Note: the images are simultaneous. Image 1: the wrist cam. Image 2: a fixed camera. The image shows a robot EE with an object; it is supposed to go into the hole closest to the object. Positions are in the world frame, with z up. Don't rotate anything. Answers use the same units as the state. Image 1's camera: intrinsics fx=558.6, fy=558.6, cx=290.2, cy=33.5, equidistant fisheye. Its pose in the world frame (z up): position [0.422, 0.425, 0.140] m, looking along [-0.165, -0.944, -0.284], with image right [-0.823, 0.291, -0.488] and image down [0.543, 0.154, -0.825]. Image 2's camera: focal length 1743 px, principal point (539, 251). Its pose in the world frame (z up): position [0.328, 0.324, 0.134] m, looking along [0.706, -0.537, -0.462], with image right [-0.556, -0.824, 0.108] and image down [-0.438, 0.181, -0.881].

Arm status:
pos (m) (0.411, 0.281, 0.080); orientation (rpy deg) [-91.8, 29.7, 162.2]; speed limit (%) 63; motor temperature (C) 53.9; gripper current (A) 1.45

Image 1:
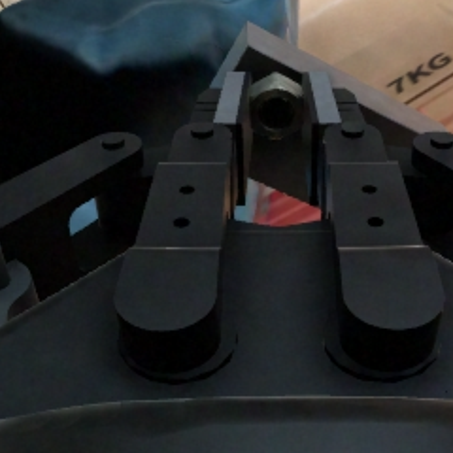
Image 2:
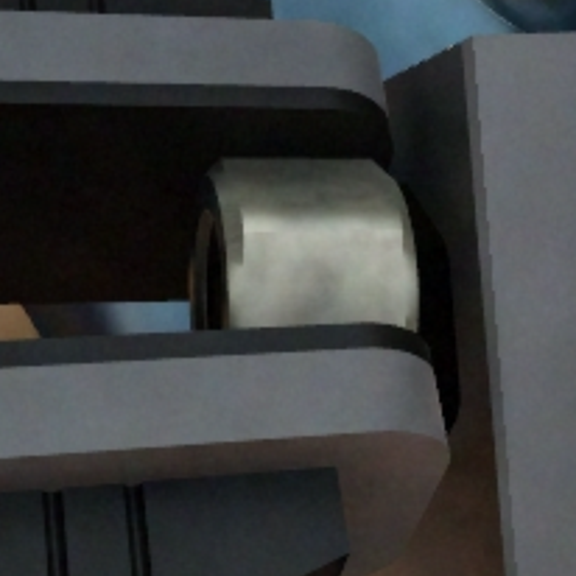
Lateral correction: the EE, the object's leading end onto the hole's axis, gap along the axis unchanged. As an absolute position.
(0.414, 0.280, 0.075)
